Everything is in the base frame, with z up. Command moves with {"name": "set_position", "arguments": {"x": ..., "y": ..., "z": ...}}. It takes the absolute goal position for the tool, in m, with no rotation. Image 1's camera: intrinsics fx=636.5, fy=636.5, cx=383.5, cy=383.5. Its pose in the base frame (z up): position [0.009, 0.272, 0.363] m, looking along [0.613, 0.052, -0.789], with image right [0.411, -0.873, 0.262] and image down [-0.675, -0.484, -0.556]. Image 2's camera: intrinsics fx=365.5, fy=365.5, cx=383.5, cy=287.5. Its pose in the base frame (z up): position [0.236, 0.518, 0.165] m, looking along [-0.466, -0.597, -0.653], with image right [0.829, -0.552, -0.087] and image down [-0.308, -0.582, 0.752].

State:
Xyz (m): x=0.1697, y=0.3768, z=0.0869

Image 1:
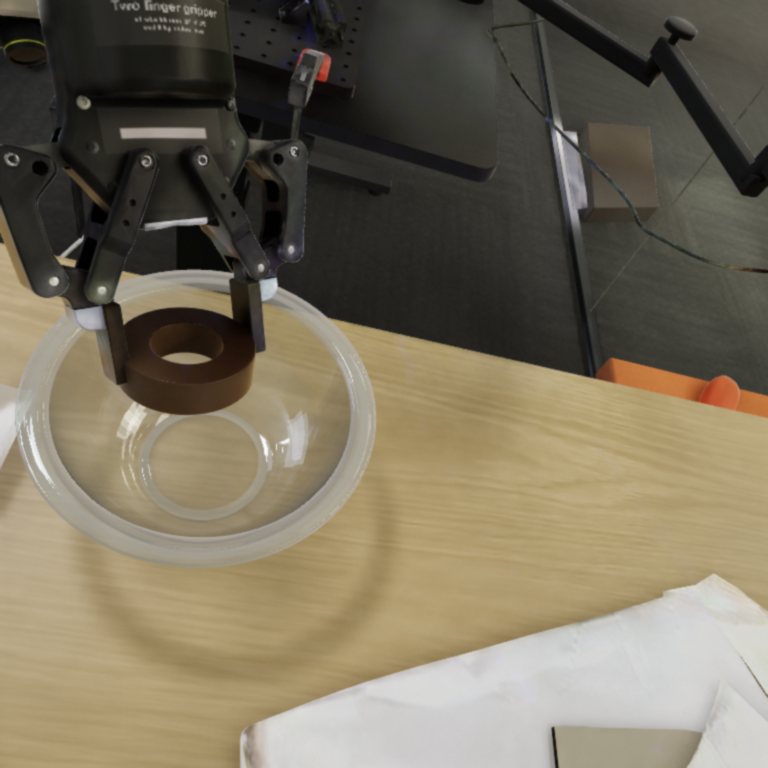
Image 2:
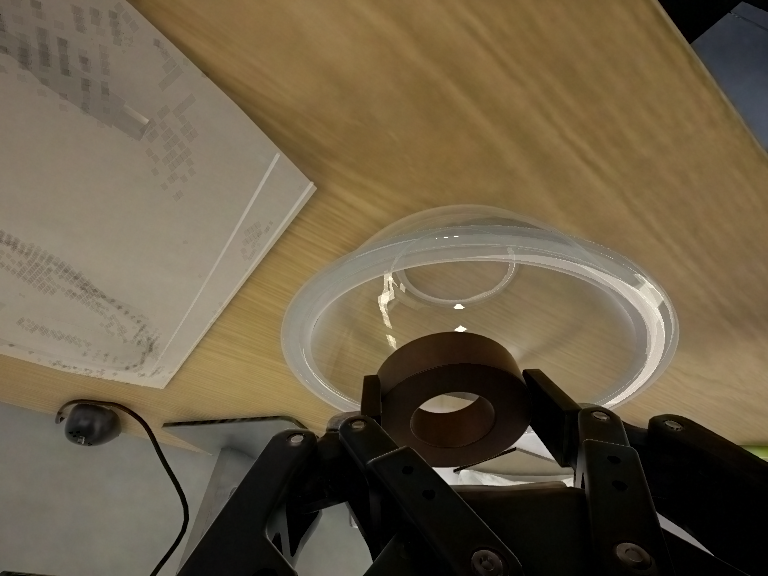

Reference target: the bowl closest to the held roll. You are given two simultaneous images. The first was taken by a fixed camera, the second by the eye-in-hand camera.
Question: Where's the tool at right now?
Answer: x=0.1697, y=0.3768, z=0.0869

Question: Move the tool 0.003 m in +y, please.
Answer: {"name": "set_position", "arguments": {"x": 0.1697, "y": 0.3798, "z": 0.0869}}

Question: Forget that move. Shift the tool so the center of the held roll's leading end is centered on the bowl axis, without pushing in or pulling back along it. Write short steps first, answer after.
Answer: Now at x=0.1697, y=0.3768, z=0.0869
Move by x=0.0027, y=-0.0128, z=0.0000
x: 0.1697 + 0.0027 = 0.1724
y: 0.3768 - 0.0128 = 0.3640
z: 0.0869 + 0.0000 = 0.0869
=> {"name": "set_position", "arguments": {"x": 0.1724, "y": 0.3640, "z": 0.0869}}
